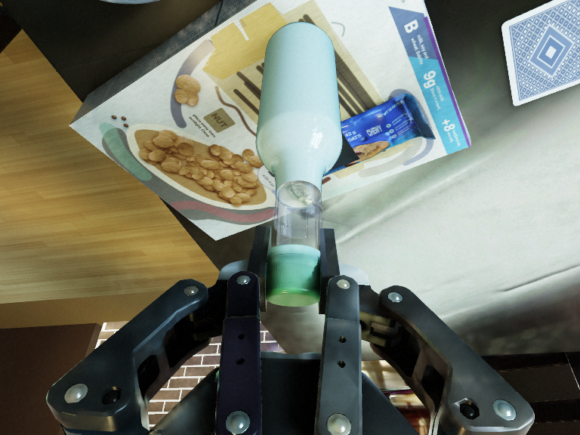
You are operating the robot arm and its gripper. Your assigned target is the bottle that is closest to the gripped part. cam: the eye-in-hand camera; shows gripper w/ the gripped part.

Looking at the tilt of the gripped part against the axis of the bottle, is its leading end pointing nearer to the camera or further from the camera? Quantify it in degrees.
Nearer, 10°
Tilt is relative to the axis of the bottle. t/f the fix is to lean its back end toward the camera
true
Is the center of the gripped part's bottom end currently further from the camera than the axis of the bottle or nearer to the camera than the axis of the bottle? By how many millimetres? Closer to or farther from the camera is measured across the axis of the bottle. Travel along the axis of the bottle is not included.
Further, 1 mm
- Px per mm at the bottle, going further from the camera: 1.2
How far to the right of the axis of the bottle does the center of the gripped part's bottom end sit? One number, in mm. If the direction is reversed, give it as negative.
-2
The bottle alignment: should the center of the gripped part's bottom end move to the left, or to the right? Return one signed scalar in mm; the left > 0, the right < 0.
-2
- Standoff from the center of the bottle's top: 3 mm
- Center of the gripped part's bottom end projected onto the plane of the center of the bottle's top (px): [294, 250]
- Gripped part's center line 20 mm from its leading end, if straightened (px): [292, 296]
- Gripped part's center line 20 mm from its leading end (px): [292, 299]
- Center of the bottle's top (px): [297, 249]
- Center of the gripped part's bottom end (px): [293, 254]
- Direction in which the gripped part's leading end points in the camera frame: [0.03, -0.89, 0.45]
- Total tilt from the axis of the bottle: 10°
